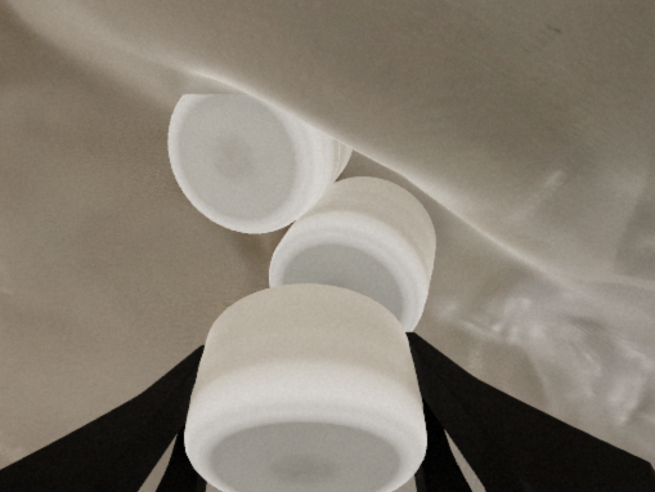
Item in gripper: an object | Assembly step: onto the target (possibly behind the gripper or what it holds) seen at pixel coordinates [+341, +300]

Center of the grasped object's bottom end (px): (307, 364)
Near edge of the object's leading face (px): (340, 287)
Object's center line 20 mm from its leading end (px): (305, 427)
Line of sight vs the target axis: 40 degrees
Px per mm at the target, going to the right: 3.2
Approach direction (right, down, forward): [0.35, -0.43, 0.83]
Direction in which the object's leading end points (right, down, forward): [0.03, -0.47, 0.88]
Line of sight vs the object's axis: 48 degrees
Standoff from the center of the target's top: 30 mm
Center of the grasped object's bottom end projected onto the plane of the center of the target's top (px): (339, 298)

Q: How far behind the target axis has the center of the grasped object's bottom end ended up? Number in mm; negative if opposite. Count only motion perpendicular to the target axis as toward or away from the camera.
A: 0

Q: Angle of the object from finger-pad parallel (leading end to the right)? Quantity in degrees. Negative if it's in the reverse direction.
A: 1

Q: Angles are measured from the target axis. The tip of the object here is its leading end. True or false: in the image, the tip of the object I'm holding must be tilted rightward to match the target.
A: True

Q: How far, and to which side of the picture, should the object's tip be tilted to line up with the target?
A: 18° to the right
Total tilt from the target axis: 19 degrees
